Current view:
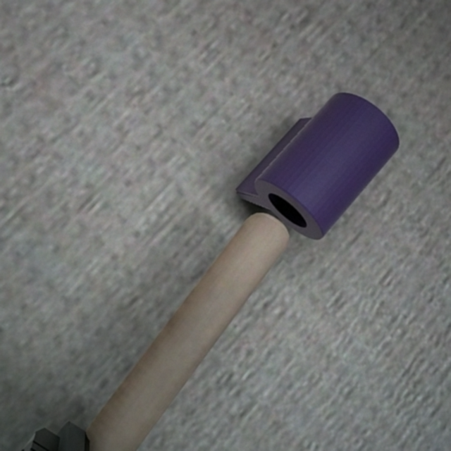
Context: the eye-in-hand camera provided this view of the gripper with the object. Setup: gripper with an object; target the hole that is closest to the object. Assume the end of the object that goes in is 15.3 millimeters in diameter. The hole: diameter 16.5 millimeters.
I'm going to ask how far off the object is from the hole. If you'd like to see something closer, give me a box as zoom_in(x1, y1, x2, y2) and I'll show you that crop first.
zoom_in(150, 120, 380, 350)
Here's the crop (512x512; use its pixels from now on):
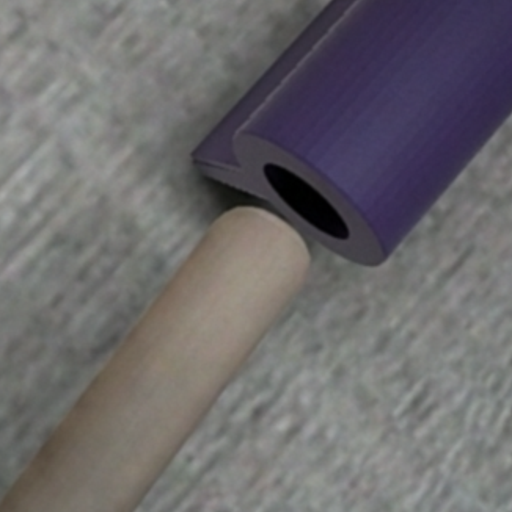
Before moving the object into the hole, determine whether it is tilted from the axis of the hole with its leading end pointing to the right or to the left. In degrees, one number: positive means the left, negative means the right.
5
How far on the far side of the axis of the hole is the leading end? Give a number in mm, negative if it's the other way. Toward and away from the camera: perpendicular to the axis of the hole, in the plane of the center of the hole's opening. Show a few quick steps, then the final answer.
Leading end at (279, 226), hole at (305, 201)
Gap along the axis ≈ 7.7 mm
Pushed straight in, it lands at (314, 186)
Its miss has a component of 17.7 px nearer to the camera
Scale that way ≈ 1.97 px/mm
Offset = 17.7 / 1.97 = 9.0 mm
So: -9.0
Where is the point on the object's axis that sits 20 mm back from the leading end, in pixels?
(194, 341)
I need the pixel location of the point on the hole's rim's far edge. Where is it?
(295, 212)
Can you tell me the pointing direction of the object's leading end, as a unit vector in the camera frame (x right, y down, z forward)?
[0.59, -0.79, 0.17]
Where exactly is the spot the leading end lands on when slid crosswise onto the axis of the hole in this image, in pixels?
(272, 239)
